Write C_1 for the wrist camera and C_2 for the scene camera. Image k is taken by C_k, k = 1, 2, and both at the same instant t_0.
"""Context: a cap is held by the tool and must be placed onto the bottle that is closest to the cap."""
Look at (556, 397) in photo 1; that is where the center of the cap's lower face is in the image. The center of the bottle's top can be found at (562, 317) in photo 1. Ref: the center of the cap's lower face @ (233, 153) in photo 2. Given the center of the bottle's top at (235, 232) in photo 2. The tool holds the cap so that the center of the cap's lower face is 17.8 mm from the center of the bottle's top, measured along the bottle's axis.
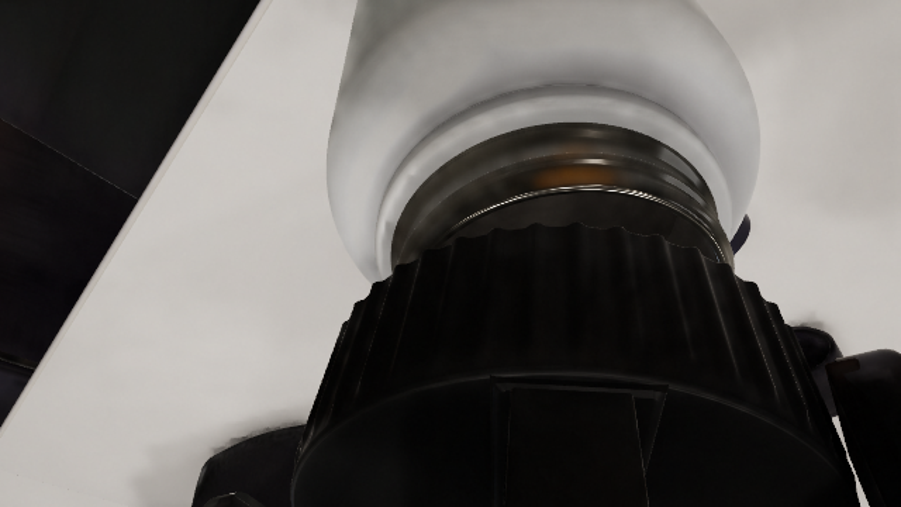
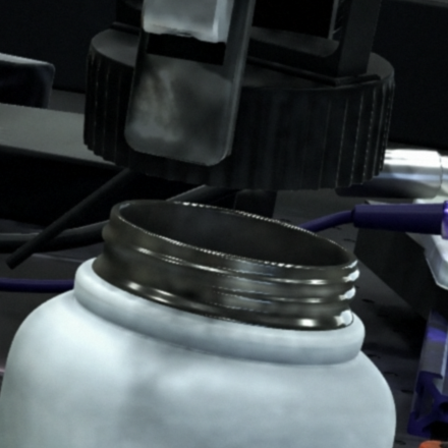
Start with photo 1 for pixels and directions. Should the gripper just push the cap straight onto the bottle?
Not yet. Swing the cap's tail end 6° to the right and 4° away from the viewer, pivoting on its leading end. Shift the cap 3 mm to the right and 3 mm away from the viewer. Then push it straight on.
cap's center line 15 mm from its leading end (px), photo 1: (557, 487)
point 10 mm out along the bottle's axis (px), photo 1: (571, 364)
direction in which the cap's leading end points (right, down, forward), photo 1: [0.10, -0.65, 0.75]
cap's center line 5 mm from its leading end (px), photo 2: (235, 132)
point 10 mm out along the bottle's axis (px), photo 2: (244, 190)
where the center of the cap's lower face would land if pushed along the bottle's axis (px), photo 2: (217, 229)
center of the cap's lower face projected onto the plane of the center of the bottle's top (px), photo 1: (541, 309)
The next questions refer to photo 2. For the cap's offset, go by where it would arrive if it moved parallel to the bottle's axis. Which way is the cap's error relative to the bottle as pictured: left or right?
Left
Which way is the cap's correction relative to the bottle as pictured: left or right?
Right
